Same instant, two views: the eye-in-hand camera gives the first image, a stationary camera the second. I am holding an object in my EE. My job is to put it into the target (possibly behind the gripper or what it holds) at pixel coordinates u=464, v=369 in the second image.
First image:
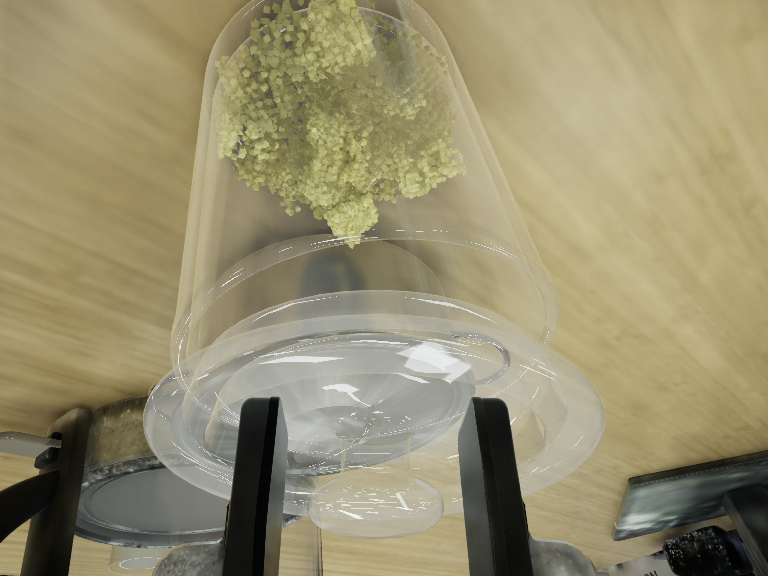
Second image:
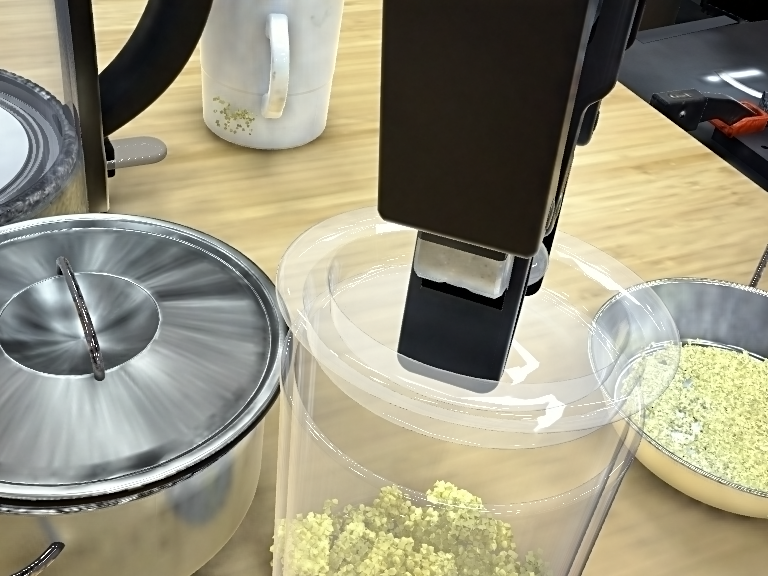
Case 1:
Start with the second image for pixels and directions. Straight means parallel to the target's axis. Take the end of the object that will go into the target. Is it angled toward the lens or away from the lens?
Toward the lens
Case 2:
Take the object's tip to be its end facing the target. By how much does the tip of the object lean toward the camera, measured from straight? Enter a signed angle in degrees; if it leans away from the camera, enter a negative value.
7°
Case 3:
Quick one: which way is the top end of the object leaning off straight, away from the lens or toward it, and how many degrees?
Away from the lens, 7°
